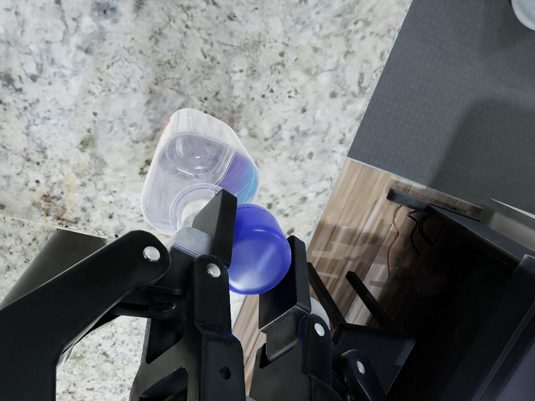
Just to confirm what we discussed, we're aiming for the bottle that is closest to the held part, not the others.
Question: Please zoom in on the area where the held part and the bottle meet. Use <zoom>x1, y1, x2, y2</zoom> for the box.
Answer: <zoom>140, 150, 340, 350</zoom>
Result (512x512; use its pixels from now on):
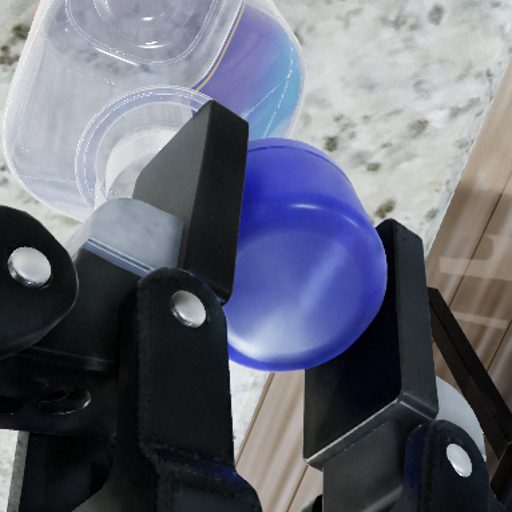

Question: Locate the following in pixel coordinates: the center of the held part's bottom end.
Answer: [268, 221]

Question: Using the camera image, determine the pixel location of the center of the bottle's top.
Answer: [168, 209]

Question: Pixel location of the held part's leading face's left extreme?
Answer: [177, 243]

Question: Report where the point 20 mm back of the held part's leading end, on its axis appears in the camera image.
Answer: [288, 281]

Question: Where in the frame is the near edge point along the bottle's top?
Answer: [152, 143]

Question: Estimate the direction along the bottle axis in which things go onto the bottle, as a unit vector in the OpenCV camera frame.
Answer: [-0.20, -0.35, 0.91]

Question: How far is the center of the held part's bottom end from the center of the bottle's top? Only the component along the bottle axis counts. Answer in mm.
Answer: 11 mm

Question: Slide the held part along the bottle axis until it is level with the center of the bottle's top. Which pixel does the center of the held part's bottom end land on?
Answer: [259, 195]

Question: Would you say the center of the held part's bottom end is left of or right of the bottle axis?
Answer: right

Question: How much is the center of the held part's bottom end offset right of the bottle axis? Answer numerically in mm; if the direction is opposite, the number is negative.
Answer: 16

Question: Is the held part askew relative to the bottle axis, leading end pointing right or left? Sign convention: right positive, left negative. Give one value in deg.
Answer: -1
